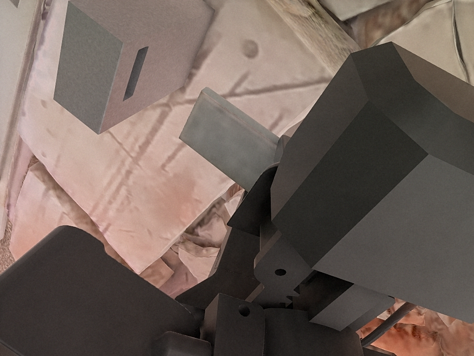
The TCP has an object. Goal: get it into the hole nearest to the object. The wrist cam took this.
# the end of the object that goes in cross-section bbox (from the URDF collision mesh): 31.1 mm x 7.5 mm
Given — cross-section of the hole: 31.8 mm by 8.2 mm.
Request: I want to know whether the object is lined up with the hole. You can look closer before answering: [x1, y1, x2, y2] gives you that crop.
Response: [100, 10, 310, 220]
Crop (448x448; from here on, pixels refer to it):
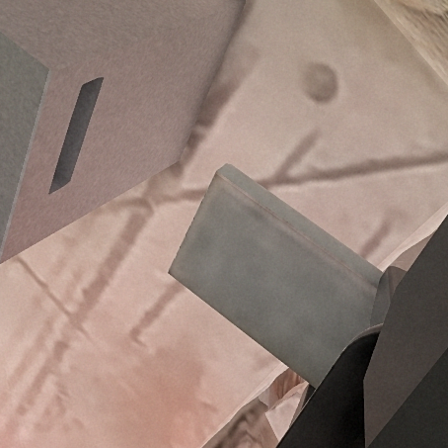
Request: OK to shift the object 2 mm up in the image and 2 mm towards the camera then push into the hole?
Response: No. That move goes the wrong way. Turn the object 3° counterclockwise, as seen from its rear end. Shift the object 2 mm down in the image and 2 mm towards the camera. Then slide it straight in.
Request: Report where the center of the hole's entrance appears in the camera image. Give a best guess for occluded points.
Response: (75, 137)
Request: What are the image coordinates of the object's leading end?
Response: (196, 218)
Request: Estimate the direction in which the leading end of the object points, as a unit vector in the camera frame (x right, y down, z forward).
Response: [-0.80, -0.60, 0.08]
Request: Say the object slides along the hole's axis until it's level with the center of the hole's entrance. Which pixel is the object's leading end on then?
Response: (84, 132)
